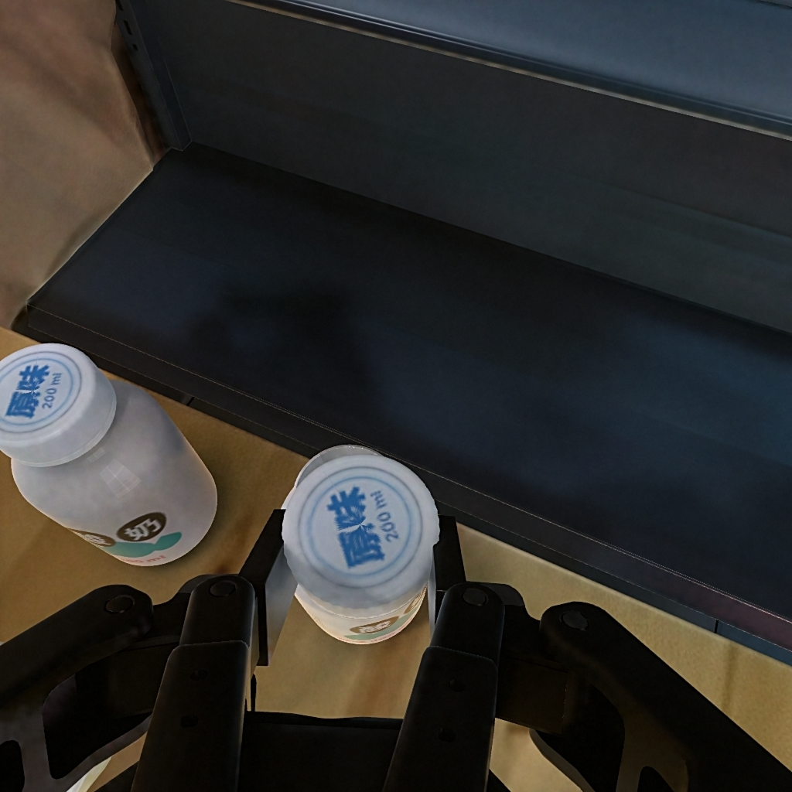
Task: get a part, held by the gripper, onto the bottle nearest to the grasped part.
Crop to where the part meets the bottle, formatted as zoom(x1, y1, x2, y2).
zoom(160, 370, 570, 780)
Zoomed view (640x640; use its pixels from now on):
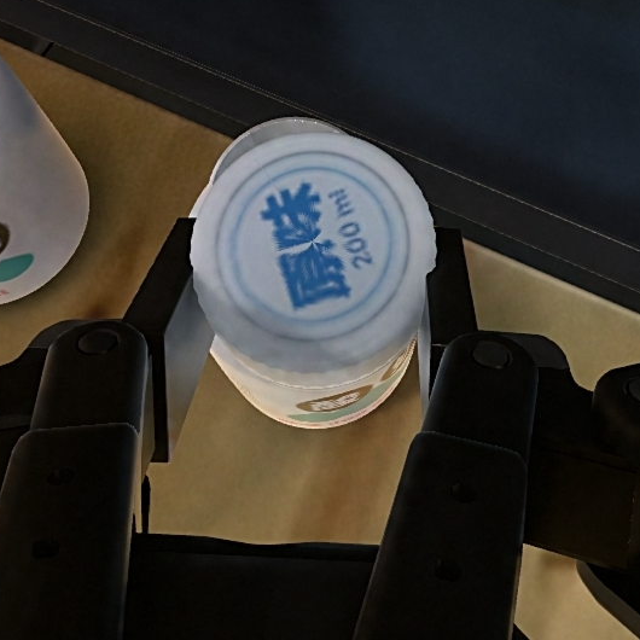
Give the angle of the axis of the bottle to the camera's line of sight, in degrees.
20°
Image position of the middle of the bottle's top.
[292, 195]
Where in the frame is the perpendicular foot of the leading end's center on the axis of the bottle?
[288, 176]
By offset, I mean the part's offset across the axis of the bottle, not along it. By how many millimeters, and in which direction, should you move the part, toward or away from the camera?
18 mm away from the camera
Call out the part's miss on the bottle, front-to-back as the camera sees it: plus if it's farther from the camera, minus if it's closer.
-18 mm
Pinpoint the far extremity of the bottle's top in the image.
[278, 117]
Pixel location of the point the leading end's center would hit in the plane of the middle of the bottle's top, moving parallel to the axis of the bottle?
[320, 285]
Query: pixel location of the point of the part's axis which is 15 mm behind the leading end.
[313, 244]
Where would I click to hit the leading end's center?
[318, 270]
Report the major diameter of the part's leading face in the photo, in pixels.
232 px
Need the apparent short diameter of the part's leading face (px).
225 px
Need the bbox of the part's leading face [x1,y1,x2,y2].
[203, 163, 432, 391]
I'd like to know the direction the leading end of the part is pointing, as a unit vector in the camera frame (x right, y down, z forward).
[0.01, 0.49, 0.87]
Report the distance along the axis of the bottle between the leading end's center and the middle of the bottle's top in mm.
10 mm
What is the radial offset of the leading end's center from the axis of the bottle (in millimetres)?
18 mm
